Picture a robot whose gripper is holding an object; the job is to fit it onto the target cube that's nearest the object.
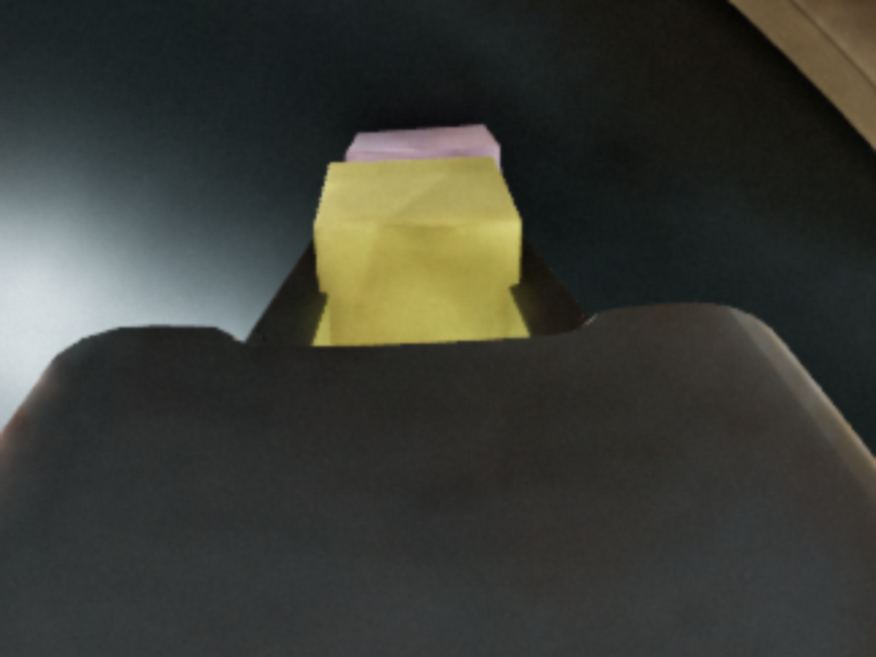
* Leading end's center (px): (414, 232)
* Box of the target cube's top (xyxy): [343, 142, 506, 301]
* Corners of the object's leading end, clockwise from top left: (329, 161), (494, 154), (492, 297), (340, 303)
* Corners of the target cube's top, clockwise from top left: (343, 152), (500, 142), (506, 292), (356, 301)

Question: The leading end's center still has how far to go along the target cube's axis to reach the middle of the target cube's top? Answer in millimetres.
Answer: Hard to tell from nearly end-on: roughly 0 to 10 mm. A side view would settle it.
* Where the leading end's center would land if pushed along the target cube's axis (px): (414, 226)

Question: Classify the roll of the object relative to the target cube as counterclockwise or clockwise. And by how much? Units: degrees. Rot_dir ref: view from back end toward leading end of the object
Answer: Clockwise, 2 degrees

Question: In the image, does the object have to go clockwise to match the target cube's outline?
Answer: No.

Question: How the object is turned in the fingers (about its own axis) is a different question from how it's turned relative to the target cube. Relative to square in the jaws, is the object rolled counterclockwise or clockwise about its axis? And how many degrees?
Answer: 0 degrees

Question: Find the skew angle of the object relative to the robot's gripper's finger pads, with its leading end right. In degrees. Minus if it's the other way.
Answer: 0

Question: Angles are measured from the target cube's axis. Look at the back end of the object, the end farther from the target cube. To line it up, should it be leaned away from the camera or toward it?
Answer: Toward it

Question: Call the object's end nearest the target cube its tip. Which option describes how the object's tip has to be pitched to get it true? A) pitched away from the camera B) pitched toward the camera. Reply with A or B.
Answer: A
